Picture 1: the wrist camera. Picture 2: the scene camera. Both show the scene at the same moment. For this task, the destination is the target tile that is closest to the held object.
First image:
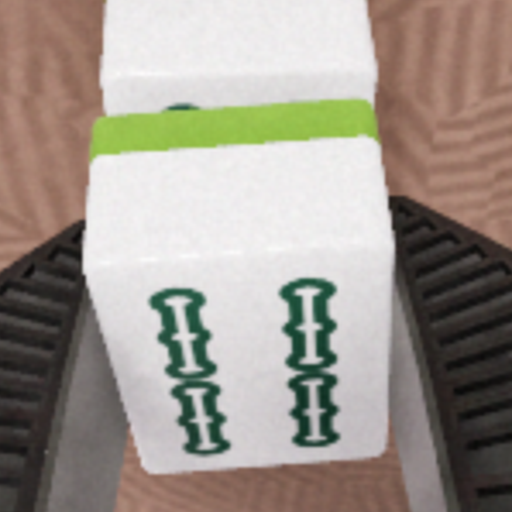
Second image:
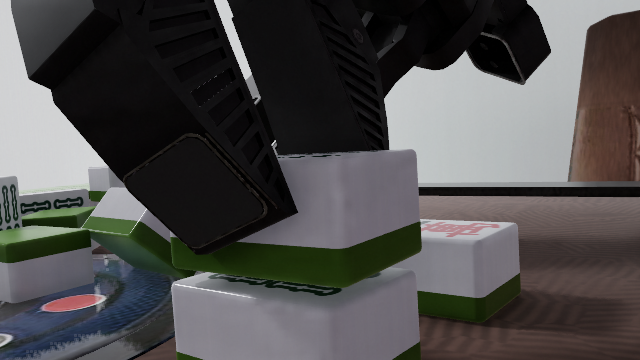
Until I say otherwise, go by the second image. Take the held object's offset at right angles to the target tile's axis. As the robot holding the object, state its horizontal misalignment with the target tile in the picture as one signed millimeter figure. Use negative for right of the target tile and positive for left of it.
-1.6 mm

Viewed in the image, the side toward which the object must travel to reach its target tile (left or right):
Left

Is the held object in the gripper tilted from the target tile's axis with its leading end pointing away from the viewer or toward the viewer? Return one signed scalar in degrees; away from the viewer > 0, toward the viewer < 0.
0

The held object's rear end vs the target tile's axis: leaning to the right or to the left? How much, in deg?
0°

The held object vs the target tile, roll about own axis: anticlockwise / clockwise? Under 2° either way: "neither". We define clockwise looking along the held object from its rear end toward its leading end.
anticlockwise

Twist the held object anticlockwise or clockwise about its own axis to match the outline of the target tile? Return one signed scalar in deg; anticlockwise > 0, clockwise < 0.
-4

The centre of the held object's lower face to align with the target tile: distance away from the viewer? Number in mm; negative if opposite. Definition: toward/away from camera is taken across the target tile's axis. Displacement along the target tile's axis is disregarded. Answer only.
0.8
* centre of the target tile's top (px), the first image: (242, 203)
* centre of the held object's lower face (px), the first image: (247, 229)
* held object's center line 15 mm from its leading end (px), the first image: (250, 313)
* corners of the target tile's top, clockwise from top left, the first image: (97, 73), (381, 67), (354, 304), (131, 312)
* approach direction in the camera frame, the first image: [-0.07, -0.77, 0.63]
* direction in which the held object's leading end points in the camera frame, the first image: [-0.07, -0.77, 0.63]
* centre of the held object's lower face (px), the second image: (297, 261)
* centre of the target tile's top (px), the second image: (291, 275)
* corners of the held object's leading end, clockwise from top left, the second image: (168, 269), (266, 241), (425, 252), (345, 291)
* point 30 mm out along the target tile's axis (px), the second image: (282, 150)
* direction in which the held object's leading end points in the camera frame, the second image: [0.06, 1.00, 0.07]
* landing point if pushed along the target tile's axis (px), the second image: (298, 275)
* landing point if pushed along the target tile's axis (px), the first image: (246, 211)

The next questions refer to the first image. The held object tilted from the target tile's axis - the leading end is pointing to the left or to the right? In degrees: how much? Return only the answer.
0°
